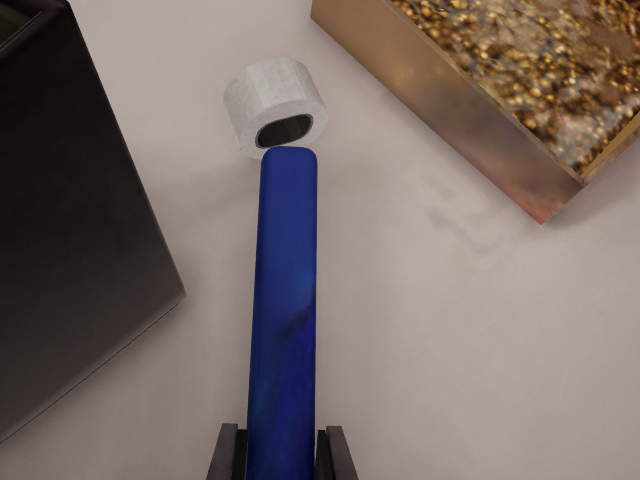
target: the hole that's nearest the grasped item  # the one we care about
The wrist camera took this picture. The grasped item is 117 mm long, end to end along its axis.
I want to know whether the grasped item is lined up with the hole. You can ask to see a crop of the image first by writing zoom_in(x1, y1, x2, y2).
zoom_in(140, 0, 490, 350)
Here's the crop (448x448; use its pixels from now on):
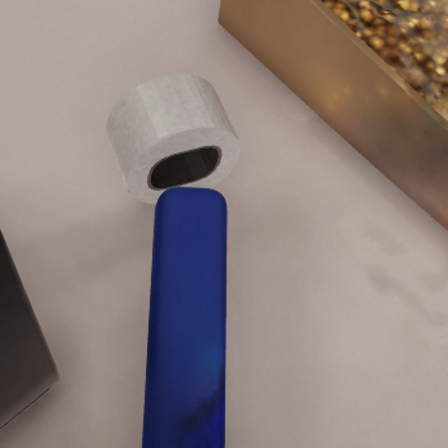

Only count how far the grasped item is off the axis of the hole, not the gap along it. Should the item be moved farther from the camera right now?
Yes

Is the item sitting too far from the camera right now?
No

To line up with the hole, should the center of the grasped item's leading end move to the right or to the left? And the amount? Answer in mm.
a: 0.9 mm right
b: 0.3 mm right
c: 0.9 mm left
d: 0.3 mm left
a
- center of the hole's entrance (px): [184, 168]
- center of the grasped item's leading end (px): [191, 192]
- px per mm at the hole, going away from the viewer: 2.0
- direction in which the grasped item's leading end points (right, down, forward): [0.01, -0.93, 0.36]
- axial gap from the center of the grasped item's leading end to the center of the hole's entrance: 9.4 mm
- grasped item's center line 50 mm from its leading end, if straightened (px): [263, 360]
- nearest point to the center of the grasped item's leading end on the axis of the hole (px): [196, 196]
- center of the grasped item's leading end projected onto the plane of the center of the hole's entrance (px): [179, 164]
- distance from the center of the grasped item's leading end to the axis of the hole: 3.2 mm
